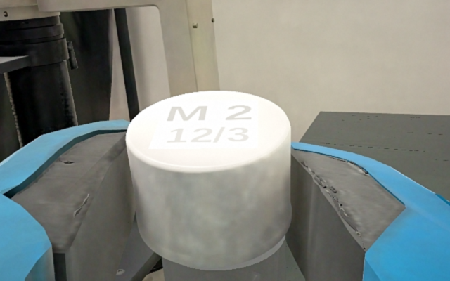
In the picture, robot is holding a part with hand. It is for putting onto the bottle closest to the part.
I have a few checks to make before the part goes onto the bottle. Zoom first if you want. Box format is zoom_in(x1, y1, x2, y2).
zoom_in(70, 41, 310, 281)
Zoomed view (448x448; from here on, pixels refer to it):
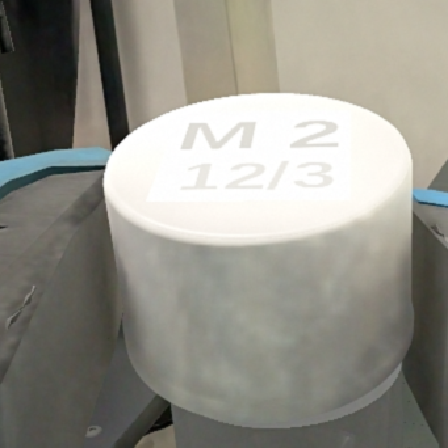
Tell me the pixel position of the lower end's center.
[269, 316]
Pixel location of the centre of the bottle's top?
[284, 358]
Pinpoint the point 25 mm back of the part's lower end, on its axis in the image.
[257, 166]
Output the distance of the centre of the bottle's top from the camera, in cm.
13.1 cm
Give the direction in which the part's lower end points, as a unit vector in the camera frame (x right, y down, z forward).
[0.05, 0.86, 0.51]
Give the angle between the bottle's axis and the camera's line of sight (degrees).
59.4 deg
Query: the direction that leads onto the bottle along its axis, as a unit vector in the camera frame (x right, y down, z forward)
[0.06, 0.94, 0.33]
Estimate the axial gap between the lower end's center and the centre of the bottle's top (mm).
8 mm
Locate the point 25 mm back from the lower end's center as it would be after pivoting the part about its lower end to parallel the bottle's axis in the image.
[256, 152]
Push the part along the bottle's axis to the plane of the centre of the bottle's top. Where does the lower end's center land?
[273, 366]
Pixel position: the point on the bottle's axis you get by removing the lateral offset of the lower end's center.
[280, 309]
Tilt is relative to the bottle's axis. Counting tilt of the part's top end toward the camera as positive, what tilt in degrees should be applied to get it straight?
-11.1°
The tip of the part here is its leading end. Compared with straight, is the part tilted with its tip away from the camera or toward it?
It's tilted with its tip away from the camera.
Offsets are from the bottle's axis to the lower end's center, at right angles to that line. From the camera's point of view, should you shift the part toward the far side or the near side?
The far side
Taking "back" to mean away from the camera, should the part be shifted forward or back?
back
